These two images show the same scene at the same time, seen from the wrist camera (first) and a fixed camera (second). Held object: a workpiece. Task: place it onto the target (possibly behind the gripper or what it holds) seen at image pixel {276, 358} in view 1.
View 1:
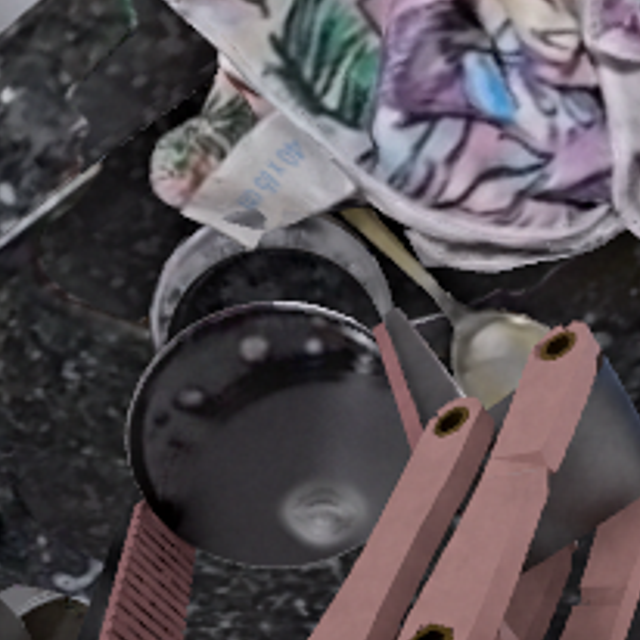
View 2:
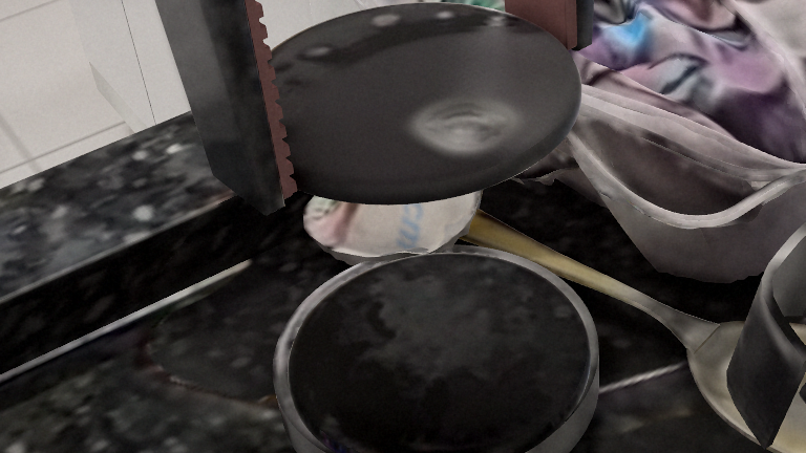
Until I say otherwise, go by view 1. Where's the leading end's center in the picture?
(276, 442)
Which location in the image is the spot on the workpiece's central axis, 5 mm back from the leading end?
(276, 453)
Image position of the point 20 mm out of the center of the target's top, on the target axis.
(276, 386)
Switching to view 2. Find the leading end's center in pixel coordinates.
(407, 102)
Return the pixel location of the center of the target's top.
(436, 346)
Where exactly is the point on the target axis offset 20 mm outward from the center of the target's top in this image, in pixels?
(428, 281)
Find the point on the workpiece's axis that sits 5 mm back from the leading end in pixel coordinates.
(405, 81)
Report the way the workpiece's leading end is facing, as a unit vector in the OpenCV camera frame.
[0.09, 0.78, 0.61]
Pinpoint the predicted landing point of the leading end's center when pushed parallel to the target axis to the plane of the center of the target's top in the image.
(436, 327)
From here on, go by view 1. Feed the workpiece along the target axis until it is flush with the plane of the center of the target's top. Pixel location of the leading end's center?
(275, 340)
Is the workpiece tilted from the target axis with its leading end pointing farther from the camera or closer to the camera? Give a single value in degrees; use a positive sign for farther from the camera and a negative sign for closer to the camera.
+1
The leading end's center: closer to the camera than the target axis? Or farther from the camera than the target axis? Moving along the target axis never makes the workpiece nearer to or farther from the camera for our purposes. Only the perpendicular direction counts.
Closer
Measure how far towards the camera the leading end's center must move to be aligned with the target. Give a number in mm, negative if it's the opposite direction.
-6
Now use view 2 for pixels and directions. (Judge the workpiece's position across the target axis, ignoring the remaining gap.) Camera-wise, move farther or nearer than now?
Nearer
